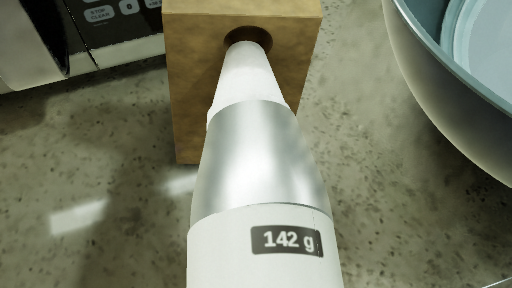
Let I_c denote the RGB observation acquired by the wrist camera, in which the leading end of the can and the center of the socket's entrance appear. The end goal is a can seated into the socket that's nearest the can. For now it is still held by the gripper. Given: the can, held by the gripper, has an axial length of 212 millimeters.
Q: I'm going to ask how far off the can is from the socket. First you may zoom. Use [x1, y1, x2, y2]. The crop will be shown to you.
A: [160, 10, 360, 210]
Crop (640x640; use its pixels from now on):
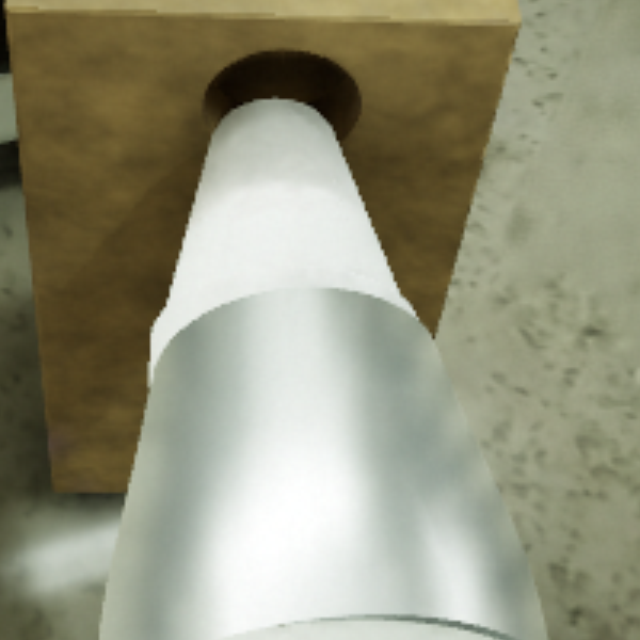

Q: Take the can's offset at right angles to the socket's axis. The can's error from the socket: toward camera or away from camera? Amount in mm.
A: Away from camera, 2.6 mm.

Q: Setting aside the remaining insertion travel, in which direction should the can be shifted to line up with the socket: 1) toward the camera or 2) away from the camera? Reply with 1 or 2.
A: 1

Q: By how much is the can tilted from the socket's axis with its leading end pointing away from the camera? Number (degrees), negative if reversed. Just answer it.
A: 0
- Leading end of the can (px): (272, 131)
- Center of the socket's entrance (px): (282, 108)
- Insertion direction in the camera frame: [-0.07, -0.84, 0.54]
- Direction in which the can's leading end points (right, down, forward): [-0.07, -0.84, 0.54]
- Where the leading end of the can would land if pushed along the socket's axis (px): (271, 121)
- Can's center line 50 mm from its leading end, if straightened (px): (292, 412)
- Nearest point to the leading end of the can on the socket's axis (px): (283, 118)
